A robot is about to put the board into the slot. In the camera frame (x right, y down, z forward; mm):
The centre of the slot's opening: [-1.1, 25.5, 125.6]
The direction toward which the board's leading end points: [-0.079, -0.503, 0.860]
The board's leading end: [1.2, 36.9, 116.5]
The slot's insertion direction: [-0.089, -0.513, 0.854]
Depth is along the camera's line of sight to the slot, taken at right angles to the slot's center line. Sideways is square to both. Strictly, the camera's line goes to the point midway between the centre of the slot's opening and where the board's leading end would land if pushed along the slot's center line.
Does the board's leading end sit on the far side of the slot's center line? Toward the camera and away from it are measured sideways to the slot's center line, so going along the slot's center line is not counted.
Yes

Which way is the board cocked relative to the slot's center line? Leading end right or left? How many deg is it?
0.5 degrees right

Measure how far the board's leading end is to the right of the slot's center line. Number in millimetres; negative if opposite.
1

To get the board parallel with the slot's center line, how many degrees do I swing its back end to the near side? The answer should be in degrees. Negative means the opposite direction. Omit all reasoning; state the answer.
-0.7
